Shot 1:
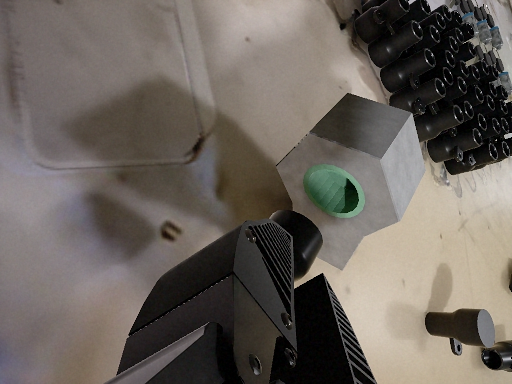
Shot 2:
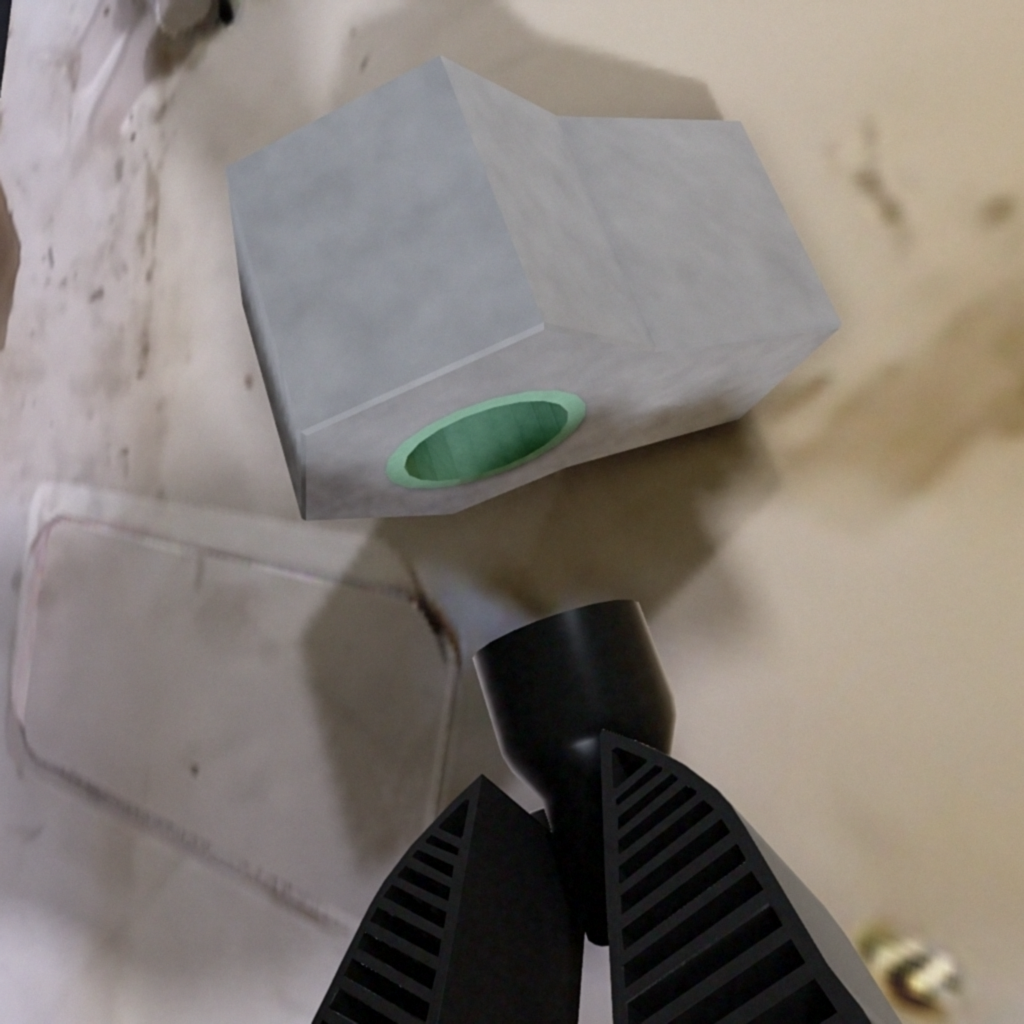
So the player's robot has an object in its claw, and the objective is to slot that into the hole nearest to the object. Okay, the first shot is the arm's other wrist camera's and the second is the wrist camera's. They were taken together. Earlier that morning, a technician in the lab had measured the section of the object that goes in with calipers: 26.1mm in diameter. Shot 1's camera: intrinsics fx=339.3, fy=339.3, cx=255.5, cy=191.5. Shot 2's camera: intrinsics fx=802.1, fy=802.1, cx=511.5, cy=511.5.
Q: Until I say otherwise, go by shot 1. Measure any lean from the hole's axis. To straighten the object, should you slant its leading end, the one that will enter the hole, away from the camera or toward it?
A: toward

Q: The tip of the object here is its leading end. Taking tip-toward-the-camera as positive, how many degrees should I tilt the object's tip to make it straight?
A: 3 degrees

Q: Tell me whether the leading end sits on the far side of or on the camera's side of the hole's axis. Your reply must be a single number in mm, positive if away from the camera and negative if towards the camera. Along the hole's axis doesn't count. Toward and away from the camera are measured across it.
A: +2

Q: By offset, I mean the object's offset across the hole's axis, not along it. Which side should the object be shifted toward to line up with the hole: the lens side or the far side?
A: the lens side

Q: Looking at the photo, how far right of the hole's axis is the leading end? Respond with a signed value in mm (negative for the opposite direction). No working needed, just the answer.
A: -3

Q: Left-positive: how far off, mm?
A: 3 mm

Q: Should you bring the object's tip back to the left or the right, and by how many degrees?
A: The right, 3°

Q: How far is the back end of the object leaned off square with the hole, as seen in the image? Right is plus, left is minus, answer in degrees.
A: 3°
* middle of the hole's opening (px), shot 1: (332, 192)
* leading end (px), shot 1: (295, 232)
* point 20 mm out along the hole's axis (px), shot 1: (313, 217)
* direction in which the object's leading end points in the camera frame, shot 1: [0.50, -0.59, 0.63]
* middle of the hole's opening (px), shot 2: (487, 443)
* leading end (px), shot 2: (556, 632)
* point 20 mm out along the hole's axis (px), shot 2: (528, 561)
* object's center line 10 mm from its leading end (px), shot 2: (578, 696)
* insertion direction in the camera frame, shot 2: [-0.32, -0.91, 0.26]
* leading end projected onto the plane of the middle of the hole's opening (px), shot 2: (491, 449)
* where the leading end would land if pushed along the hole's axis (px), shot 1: (326, 191)

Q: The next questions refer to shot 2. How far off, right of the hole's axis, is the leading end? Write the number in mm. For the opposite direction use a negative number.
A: 0
